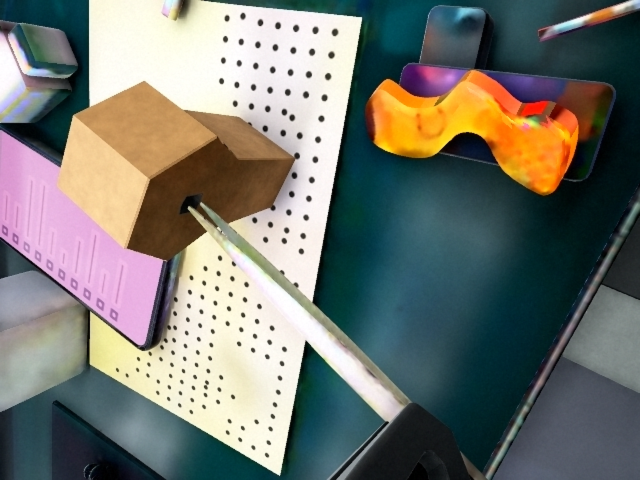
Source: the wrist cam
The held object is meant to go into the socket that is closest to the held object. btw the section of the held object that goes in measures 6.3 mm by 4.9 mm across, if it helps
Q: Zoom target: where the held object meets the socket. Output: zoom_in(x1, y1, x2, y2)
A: zoom_in(170, 170, 270, 270)
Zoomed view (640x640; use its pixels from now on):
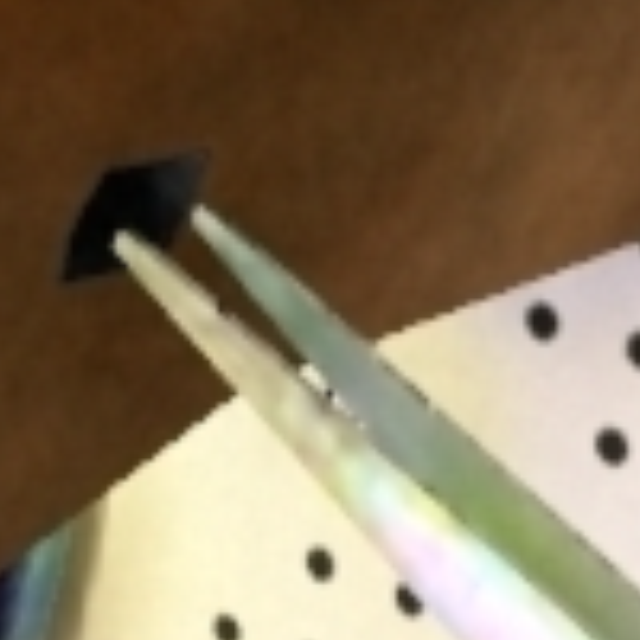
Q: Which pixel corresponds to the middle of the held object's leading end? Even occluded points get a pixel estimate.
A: (159, 222)
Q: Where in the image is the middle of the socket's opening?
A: (132, 217)
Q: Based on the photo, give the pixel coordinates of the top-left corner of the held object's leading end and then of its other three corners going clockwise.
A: (118, 227), (210, 197), (198, 218), (107, 249)
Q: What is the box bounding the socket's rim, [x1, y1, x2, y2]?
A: [61, 152, 203, 283]
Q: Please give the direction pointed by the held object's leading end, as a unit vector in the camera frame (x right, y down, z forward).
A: [-0.71, -0.69, 0.17]
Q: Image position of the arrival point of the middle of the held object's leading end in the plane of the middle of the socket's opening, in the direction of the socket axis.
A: (139, 205)
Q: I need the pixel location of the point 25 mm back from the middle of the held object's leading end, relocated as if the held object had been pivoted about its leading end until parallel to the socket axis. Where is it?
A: (525, 527)
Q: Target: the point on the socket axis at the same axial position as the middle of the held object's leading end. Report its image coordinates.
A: (153, 234)
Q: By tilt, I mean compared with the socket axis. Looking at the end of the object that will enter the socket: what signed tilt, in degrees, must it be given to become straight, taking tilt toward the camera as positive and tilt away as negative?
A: -6°
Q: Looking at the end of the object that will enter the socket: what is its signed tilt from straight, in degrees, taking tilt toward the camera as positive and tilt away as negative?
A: 6°
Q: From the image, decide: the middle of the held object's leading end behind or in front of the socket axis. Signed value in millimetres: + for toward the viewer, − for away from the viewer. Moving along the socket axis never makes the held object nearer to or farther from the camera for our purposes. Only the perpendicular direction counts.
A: 0.3
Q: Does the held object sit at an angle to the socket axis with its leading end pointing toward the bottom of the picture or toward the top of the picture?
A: Up
